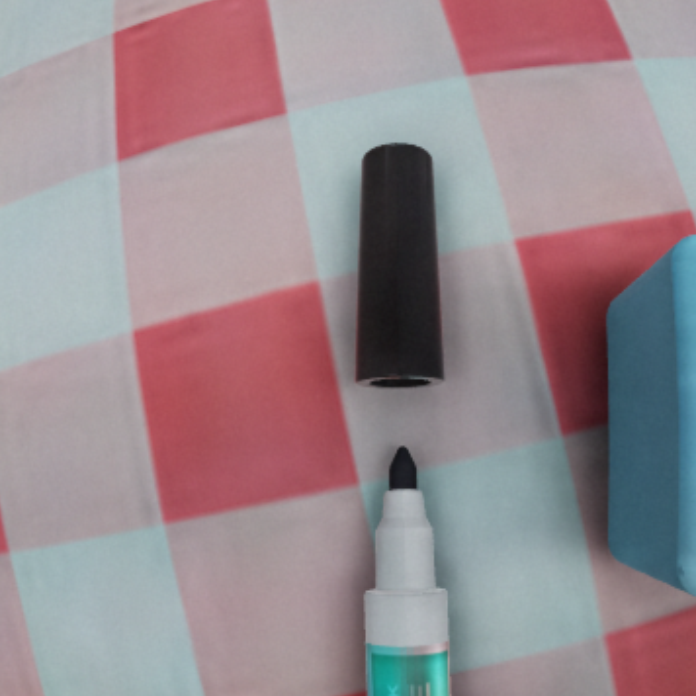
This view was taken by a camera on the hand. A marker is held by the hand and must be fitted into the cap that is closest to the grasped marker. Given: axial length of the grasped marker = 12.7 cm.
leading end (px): [402, 446]
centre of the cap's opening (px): [400, 382]

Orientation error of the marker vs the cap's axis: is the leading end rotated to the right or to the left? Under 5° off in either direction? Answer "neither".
neither
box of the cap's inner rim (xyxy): [369, 378, 430, 386]
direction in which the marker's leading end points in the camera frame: [-0.03, -0.98, 0.22]
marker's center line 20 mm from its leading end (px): [404, 555]
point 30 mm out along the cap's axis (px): [403, 551]

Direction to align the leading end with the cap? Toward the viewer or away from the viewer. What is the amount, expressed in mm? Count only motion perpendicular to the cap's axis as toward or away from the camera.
Unclear from this view: somewhere between 12.0 mm toward and 1.0 mm toward. I'd look again from closer, or from another side.
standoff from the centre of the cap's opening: 11.3 mm

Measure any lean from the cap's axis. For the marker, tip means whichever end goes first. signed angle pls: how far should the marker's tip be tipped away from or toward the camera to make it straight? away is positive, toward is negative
-7.1°
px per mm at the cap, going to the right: 5.6
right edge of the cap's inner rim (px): [431, 382]
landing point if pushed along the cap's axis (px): [401, 386]
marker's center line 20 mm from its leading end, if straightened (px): [405, 554]
